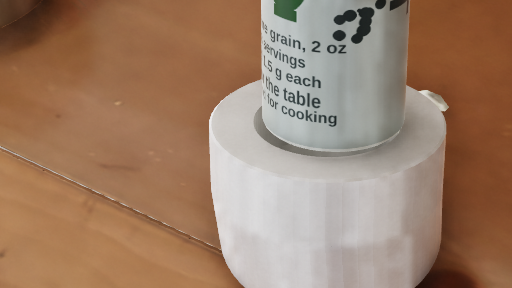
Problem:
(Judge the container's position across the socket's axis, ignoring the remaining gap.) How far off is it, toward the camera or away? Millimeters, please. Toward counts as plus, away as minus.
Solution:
+1.0 mm
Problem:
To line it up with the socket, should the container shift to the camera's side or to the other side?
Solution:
the other side
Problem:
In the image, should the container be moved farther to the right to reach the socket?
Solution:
No
